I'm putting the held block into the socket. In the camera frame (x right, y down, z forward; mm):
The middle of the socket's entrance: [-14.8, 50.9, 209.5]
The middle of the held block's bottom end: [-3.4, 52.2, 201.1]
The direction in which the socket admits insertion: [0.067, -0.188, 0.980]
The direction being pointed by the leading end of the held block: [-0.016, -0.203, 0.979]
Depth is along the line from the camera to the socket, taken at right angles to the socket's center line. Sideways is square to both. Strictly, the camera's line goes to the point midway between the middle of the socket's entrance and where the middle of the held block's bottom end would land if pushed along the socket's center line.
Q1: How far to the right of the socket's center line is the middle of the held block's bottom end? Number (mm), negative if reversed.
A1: 12

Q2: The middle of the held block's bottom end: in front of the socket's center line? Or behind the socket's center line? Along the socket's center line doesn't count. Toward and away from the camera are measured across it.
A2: In front

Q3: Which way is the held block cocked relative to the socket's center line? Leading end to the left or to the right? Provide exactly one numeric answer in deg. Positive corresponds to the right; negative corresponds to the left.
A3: -5
